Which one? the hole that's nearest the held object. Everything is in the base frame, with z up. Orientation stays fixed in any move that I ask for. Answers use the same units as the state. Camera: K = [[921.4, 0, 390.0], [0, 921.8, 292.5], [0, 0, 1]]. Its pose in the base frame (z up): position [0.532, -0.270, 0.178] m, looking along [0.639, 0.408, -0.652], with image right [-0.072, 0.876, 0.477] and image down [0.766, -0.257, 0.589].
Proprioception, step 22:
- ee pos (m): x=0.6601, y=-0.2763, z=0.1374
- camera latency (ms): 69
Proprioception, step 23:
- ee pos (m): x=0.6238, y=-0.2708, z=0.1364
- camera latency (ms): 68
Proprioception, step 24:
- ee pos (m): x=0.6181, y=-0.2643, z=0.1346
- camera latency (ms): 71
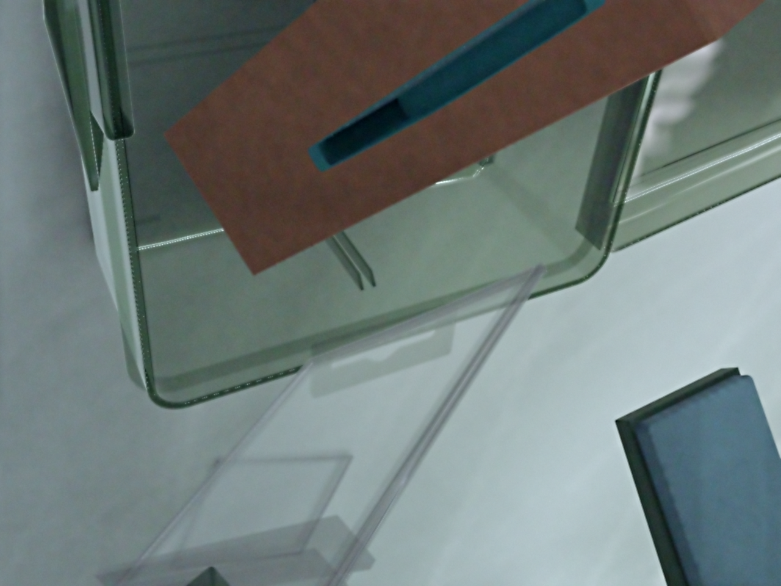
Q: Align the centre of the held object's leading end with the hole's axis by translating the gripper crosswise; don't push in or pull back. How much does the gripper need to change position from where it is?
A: x=-0.0333, y=-0.0028, z=-0.0060
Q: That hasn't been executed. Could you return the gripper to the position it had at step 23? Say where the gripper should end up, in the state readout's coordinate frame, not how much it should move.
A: x=0.6238, y=-0.2708, z=0.1364
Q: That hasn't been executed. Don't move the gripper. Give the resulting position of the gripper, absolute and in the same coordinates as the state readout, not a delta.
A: x=0.6181, y=-0.2643, z=0.1346
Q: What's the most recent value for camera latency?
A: 71 ms
